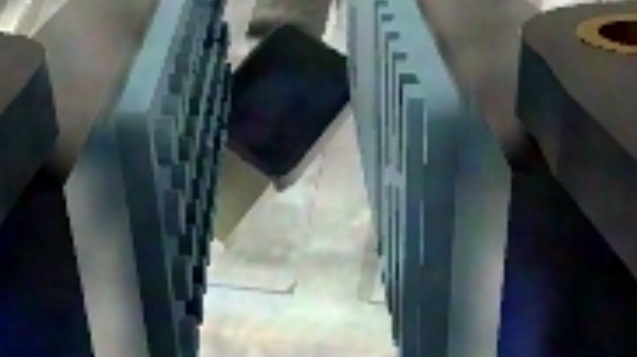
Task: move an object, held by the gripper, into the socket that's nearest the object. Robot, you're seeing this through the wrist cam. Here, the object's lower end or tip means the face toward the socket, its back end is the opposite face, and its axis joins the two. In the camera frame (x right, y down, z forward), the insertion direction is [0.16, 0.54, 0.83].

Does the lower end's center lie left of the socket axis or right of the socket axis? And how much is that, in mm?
right, 2.5 mm
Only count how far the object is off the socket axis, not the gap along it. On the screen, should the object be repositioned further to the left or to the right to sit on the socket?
It should be repositioned further to the left.
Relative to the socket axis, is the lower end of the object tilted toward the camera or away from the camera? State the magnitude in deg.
away, 15 degrees
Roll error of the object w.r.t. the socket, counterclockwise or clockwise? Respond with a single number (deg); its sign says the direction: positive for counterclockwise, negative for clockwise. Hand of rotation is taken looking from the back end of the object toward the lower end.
-28
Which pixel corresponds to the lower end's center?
[260, 145]
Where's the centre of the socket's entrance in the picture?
[249, 173]
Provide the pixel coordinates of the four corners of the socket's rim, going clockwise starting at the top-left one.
[211, 74], [339, 80], [295, 291], [149, 275]
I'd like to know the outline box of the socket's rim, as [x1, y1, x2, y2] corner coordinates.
[149, 74, 339, 291]
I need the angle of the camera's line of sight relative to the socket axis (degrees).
37 degrees
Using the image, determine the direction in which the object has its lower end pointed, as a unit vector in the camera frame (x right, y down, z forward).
[0.06, 0.32, 0.95]
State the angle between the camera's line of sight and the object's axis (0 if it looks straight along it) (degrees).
23 degrees
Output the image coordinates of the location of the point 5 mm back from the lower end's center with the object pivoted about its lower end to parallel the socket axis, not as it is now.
[253, 122]
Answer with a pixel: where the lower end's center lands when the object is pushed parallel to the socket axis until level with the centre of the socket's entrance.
[267, 171]
